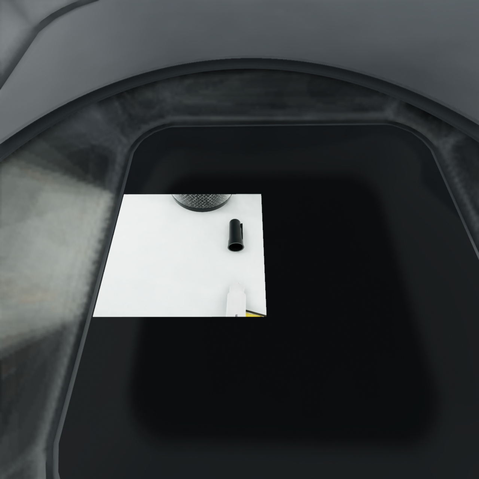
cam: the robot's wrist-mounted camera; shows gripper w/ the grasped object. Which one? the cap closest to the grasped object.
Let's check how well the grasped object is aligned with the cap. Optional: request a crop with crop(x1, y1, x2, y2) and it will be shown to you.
crop(190, 240, 290, 340)
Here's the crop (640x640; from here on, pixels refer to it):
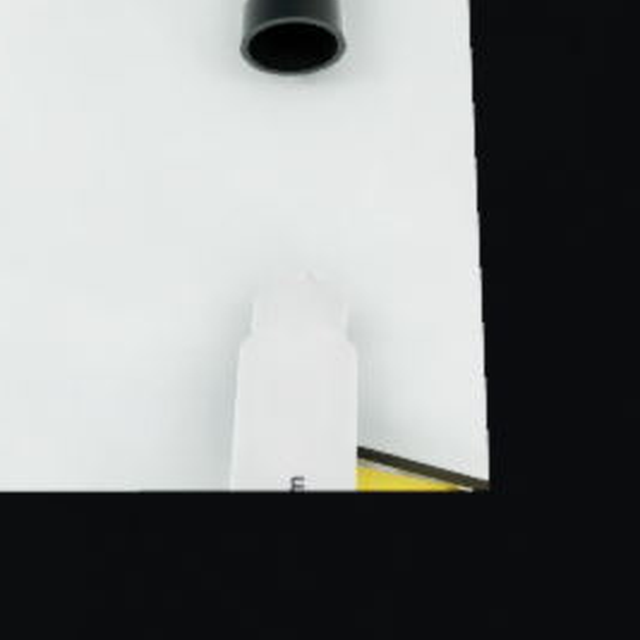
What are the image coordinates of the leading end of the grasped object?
(302,271)
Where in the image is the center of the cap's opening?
(293,47)
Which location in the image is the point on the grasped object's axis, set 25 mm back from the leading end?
(298,439)
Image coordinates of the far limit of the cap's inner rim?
(294,71)
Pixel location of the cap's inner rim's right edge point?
(338,45)
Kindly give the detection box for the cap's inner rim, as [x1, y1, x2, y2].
[248, 21, 338, 71]
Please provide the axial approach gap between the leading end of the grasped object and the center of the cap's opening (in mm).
35 mm
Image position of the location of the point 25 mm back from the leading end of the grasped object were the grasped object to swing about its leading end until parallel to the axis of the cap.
(310,453)
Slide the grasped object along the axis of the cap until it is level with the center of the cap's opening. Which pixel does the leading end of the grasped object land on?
(294,65)
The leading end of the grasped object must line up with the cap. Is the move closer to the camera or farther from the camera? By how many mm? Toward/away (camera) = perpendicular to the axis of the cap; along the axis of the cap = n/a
closer, 5 mm
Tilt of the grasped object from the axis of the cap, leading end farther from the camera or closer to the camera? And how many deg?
farther, 11°
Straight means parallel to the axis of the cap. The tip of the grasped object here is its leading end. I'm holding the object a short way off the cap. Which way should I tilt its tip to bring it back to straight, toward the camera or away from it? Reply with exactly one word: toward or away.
toward
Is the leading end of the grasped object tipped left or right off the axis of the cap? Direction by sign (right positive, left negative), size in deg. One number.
3
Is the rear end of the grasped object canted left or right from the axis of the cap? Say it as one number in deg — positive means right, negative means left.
-3
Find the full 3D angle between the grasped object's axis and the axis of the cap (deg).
12°
